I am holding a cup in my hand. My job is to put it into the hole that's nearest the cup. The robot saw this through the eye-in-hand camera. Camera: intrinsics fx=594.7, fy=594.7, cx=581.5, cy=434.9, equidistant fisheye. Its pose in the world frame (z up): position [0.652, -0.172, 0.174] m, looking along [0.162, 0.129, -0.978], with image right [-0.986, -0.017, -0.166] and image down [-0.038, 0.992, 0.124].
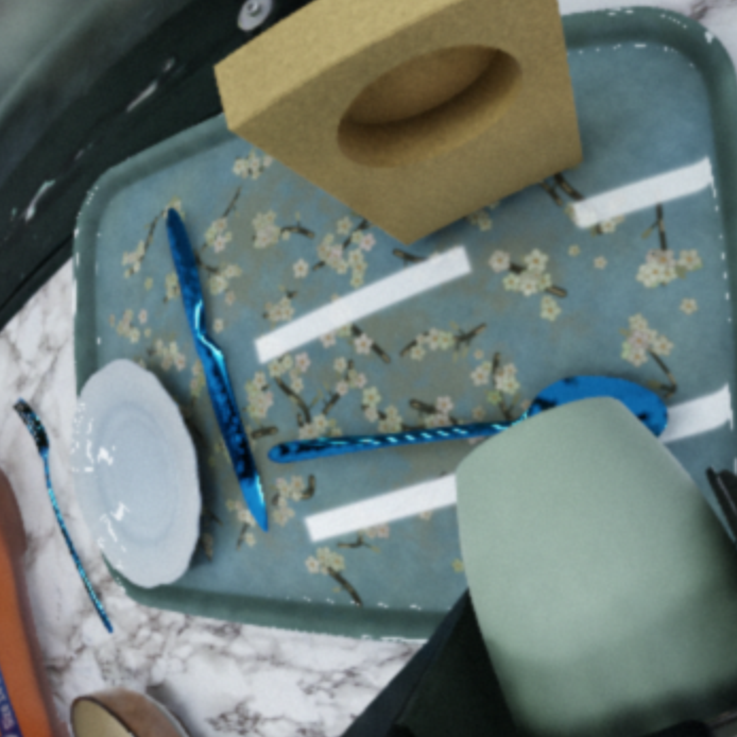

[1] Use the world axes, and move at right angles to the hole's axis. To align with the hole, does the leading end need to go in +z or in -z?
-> -z
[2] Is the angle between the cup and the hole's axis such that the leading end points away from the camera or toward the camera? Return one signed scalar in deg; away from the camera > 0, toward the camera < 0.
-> 16
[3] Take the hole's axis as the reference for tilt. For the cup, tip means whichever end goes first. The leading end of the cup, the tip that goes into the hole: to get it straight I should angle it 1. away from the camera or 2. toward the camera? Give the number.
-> 2
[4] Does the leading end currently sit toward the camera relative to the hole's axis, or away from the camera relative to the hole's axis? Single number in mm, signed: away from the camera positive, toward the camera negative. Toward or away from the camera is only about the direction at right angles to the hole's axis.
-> -7.5
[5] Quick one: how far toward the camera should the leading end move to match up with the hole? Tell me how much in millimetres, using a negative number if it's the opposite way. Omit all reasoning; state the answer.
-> -7.5
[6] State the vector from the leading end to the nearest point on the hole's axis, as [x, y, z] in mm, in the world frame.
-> [-7.5, -3.6, -9.7]
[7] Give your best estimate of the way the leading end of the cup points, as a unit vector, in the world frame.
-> [0.48, -0.84, -0.26]
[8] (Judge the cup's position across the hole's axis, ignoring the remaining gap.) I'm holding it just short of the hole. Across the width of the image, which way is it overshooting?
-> To the left.
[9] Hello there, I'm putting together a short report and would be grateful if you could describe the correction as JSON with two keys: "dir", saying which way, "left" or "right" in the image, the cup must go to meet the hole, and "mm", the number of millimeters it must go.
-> {"dir": "right", "mm": 10.4}
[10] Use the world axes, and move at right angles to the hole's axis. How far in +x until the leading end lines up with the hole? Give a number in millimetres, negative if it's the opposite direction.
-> -7.5
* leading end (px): (538, 440)
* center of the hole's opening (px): (431, 111)
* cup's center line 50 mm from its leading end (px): (617, 610)
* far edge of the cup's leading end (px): (549, 457)
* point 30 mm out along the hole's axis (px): (465, 186)
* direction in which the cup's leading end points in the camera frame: [-0.42, -0.88, 0.23]
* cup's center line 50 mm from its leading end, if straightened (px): (612, 601)
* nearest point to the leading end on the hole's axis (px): (572, 424)
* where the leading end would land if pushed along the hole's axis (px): (396, 113)
